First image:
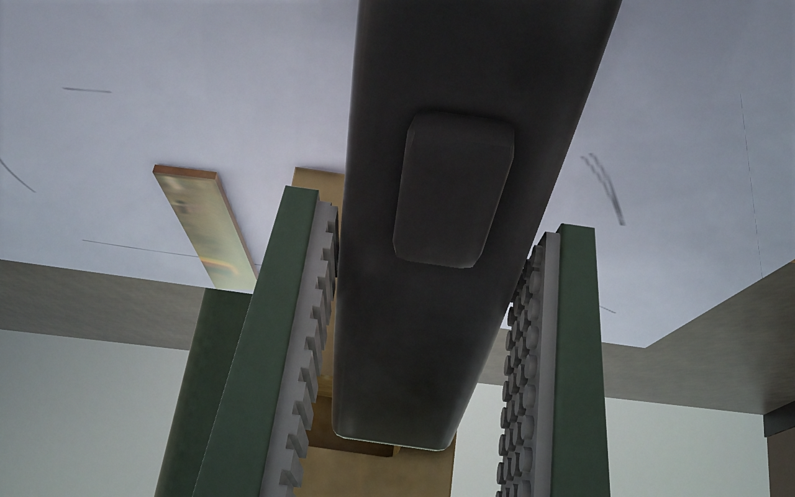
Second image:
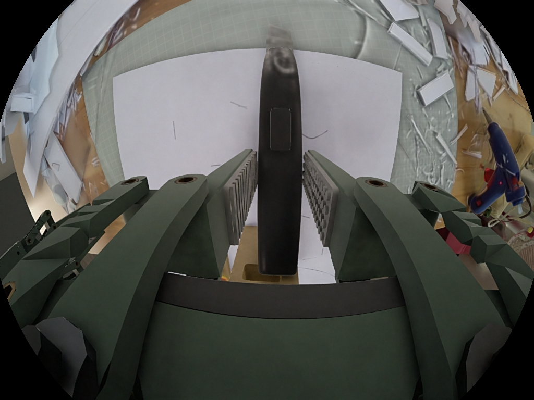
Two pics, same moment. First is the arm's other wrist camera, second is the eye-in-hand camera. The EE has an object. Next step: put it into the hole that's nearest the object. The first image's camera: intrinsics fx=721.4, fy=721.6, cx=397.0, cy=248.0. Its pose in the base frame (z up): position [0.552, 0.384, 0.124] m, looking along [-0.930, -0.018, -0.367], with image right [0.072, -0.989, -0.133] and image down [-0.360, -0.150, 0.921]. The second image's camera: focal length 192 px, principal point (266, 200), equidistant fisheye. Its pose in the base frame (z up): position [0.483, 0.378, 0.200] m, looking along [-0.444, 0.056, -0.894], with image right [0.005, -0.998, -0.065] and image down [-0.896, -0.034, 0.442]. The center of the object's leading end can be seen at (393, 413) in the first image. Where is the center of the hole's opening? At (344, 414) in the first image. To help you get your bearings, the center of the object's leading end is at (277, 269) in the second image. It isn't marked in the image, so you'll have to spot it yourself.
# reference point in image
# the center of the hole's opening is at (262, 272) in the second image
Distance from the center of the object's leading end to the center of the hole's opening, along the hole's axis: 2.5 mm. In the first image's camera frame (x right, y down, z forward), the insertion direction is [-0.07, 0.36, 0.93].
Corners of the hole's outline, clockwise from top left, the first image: (292, 370), (408, 387), (399, 459), (278, 442)
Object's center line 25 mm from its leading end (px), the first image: (402, 372)
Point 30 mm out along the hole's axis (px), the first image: (345, 392)
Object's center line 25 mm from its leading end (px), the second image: (278, 241)
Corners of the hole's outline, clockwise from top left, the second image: (244, 263), (281, 265), (281, 282), (241, 279)
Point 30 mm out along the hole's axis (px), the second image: (261, 243)
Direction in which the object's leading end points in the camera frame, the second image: [0.00, 0.97, 0.25]
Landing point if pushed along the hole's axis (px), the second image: (277, 271)
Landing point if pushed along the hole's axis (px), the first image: (393, 414)

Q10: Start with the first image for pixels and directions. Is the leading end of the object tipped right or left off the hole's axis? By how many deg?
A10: 1° left

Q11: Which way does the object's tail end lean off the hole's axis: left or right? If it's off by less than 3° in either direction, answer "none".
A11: none

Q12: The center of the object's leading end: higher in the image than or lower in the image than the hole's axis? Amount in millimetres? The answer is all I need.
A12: 0.1 mm lower

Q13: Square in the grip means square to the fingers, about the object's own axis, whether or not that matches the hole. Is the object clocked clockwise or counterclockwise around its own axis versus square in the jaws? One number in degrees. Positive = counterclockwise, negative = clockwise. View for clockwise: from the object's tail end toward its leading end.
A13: 0

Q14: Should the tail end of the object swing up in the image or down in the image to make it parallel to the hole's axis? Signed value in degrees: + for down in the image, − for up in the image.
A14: 12

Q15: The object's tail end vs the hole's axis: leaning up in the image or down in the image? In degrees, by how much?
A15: 12° up

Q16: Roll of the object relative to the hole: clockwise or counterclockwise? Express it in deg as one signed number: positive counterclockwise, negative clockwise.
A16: 0
